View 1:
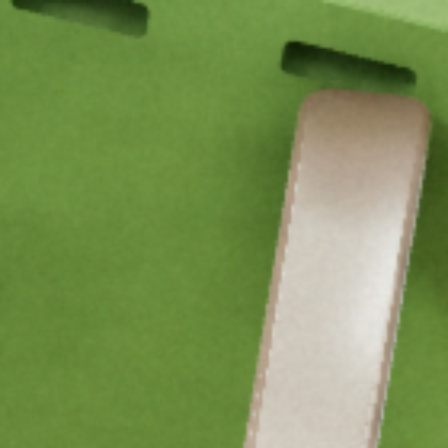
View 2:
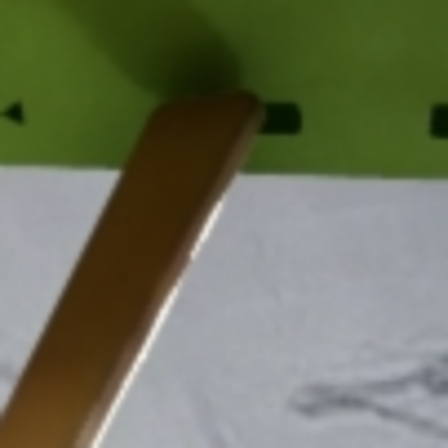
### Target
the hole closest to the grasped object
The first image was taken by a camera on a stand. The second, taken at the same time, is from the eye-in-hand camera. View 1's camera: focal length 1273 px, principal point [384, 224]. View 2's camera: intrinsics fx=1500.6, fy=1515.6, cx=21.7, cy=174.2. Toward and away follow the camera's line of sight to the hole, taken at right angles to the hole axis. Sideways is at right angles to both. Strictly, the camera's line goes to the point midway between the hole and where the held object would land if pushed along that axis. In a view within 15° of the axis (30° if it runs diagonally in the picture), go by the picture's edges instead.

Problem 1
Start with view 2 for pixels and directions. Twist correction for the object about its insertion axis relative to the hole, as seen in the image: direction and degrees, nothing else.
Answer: clockwise 10°
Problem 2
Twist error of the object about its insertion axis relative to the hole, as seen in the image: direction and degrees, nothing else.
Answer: counterclockwise 10°
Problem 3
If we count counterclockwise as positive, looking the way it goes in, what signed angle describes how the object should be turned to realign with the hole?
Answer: -10°
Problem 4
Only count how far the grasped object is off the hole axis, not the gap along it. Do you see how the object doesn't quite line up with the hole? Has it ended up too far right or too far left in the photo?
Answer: It's ended up too far left.
